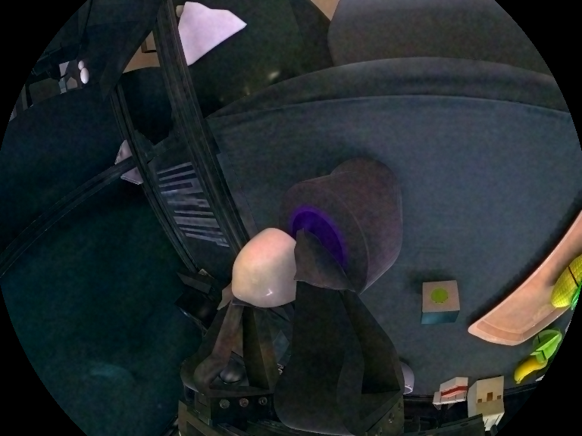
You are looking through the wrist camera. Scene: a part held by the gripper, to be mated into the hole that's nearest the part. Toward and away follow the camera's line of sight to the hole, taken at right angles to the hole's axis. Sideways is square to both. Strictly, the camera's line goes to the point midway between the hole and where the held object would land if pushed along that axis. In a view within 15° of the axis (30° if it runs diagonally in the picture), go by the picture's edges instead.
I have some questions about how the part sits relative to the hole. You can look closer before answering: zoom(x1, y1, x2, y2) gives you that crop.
zoom(160, 150, 380, 370)
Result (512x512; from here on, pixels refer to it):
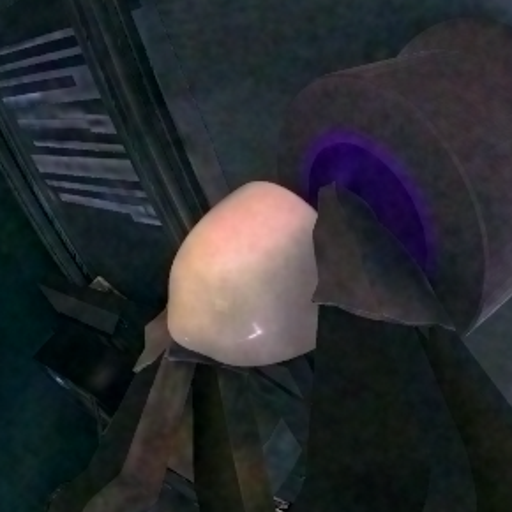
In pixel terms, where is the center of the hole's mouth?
[361, 224]
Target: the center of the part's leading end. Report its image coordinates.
[290, 259]
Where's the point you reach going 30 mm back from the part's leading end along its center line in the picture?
[179, 329]
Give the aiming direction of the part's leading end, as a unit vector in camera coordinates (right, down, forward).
[0.69, -0.34, 0.64]
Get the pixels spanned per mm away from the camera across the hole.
2.4
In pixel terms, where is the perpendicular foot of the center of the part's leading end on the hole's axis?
[298, 255]
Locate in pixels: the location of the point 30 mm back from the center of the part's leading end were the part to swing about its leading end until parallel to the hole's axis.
[167, 316]
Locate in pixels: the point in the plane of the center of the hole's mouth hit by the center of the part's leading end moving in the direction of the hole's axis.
[351, 229]
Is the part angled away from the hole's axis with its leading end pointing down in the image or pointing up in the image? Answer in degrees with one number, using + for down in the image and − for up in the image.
-6.0
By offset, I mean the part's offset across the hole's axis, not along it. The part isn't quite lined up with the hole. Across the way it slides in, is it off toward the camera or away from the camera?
away
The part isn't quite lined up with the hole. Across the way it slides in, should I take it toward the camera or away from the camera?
toward
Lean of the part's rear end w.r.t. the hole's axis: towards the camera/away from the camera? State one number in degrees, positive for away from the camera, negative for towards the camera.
-7.4
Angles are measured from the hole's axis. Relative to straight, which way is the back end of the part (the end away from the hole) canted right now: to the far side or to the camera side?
Camera side
